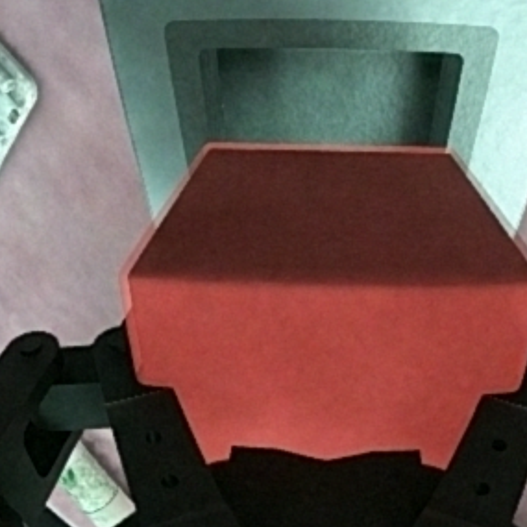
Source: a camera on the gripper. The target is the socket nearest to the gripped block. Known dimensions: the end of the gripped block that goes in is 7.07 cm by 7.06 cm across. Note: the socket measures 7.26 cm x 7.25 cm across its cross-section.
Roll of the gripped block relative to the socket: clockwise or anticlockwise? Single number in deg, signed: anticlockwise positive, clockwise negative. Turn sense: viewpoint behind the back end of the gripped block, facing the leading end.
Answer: 0.2
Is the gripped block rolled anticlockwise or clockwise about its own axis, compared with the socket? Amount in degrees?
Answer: Anticlockwise, 0.2 deg
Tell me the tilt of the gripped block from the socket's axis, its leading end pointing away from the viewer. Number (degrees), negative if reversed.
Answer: 22.4
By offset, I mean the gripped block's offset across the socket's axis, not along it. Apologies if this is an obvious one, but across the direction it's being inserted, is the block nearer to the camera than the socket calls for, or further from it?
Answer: further
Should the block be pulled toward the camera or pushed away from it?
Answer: pulled
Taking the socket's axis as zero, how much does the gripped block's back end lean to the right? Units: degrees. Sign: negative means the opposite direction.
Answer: 0.3
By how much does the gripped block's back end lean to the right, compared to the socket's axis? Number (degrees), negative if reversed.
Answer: 0.3
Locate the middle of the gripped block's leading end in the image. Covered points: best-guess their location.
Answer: (327, 257)
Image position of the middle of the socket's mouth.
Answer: (328, 153)
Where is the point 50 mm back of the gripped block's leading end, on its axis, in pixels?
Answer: (325, 366)
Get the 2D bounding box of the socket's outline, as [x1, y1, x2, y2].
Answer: [197, 48, 464, 234]
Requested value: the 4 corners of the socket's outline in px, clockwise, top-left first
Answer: (197, 48), (464, 53), (427, 234), (223, 229)
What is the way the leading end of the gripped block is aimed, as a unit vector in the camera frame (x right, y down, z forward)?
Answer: [0.07, -0.33, 0.94]
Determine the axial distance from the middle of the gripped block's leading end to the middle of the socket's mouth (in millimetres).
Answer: 26 mm
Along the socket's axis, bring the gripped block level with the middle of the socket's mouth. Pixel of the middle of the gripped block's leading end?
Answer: (328, 196)
